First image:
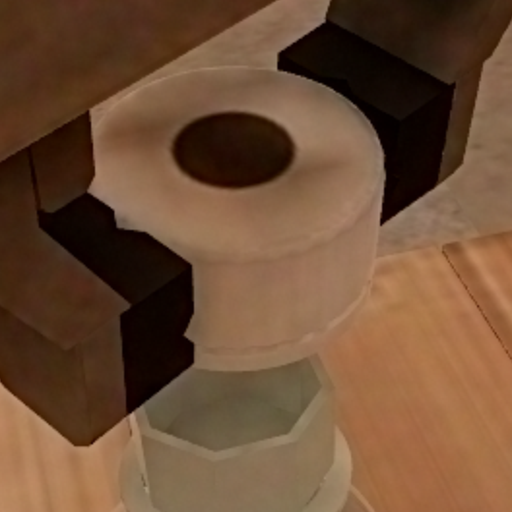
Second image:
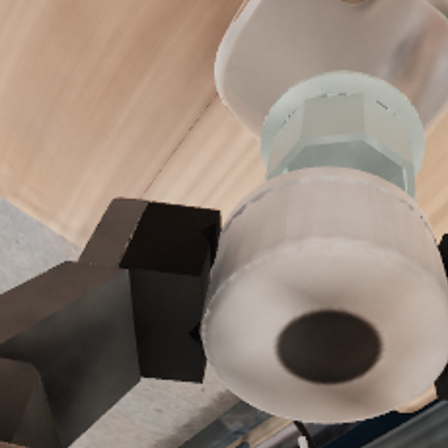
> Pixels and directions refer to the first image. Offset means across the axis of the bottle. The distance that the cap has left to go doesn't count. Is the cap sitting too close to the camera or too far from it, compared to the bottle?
Too far
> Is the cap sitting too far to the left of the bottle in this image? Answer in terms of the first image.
No
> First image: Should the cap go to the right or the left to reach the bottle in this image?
The left
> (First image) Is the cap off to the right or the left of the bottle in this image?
The right
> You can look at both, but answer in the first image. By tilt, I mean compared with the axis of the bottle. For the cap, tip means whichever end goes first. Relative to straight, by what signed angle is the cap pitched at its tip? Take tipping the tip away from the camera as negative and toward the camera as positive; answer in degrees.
-5°
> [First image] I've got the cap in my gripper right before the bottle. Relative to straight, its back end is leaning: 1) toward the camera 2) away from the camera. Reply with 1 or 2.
1
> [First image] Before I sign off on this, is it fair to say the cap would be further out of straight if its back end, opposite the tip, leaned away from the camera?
No
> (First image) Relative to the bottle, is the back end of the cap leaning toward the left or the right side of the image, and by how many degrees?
Toward the right side, 3 degrees
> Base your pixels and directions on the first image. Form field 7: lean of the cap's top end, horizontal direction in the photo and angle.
Right, 3°
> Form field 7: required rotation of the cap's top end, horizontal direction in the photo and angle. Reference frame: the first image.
Left, 3°
